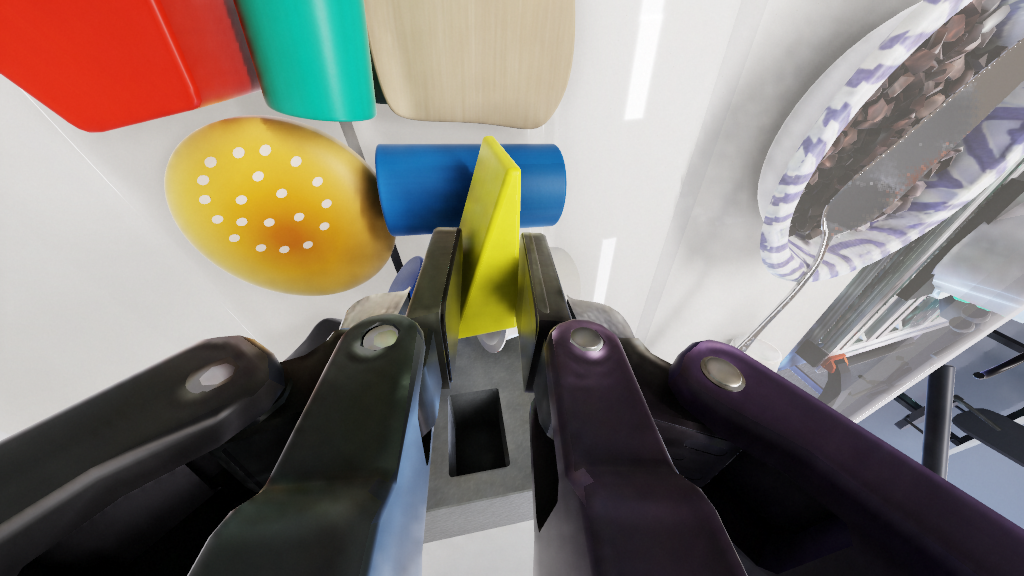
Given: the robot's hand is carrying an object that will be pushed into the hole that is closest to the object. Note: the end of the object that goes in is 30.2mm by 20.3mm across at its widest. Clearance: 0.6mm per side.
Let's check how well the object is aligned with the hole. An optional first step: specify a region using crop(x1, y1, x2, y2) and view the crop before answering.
crop(290, 56, 810, 576)
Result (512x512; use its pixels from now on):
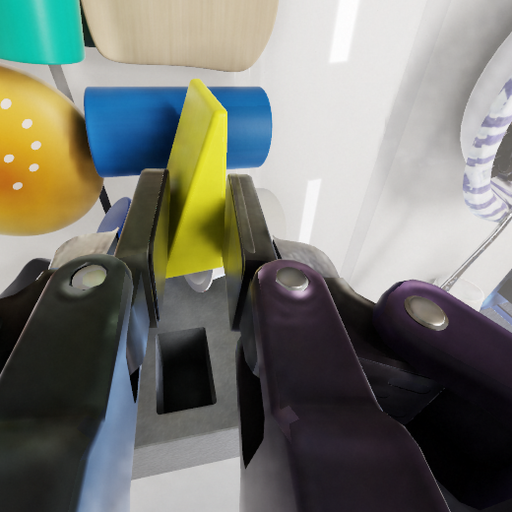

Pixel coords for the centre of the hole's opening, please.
(183, 365)

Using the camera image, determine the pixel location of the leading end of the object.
(185, 242)

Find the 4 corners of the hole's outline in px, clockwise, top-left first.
(155, 334), (205, 326), (217, 403), (156, 415)

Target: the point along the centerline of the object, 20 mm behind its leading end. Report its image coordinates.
(179, 191)

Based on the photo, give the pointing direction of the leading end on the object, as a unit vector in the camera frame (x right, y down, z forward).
[0.01, 0.77, 0.64]

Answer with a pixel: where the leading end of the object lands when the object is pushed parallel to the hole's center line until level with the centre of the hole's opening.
(191, 323)

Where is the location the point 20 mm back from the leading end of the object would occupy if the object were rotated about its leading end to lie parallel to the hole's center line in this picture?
(181, 191)

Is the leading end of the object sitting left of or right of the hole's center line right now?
right

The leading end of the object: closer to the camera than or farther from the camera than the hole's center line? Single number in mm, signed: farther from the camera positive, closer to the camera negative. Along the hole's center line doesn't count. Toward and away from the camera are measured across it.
+18

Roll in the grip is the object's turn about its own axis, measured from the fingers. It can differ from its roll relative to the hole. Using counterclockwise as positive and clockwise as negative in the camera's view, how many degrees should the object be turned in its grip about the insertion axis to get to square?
-11°

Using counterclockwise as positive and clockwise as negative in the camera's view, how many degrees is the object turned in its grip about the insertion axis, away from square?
+11°

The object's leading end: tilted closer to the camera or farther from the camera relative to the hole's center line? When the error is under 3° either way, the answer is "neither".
neither

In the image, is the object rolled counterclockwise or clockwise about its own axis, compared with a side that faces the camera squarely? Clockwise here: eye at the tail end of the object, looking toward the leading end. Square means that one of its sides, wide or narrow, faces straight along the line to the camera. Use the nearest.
counterclockwise

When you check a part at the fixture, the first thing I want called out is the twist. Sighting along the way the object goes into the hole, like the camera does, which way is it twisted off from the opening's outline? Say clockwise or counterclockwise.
counterclockwise

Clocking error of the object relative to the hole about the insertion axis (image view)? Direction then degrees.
CCW 4 deg

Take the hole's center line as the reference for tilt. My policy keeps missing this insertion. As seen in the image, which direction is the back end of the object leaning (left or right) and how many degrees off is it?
Left, 2 degrees

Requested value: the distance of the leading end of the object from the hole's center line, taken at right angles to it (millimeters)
19
